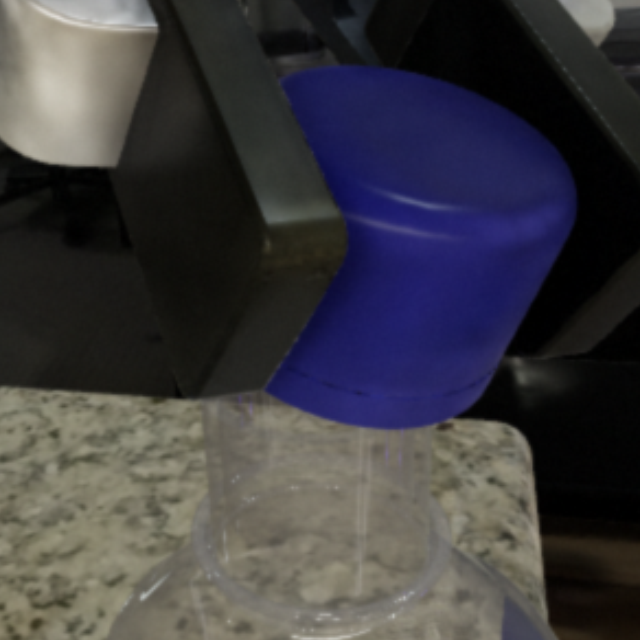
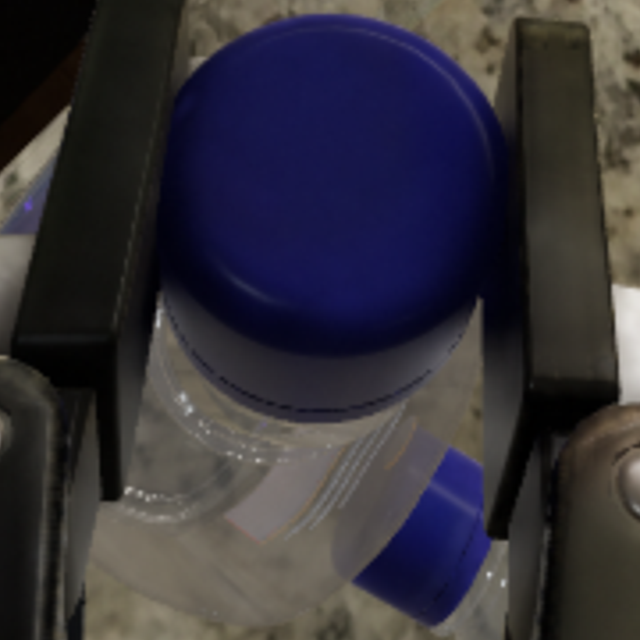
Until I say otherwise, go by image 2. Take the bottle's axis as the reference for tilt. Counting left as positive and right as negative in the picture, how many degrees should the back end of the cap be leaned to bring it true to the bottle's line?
-7.3°

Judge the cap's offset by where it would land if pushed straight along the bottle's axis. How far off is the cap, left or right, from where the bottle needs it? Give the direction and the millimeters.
1 mm left

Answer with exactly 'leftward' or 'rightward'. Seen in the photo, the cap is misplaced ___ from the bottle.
leftward

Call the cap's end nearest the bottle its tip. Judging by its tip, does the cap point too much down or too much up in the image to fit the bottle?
down

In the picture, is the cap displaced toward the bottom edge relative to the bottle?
No

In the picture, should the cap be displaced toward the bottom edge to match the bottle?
Yes
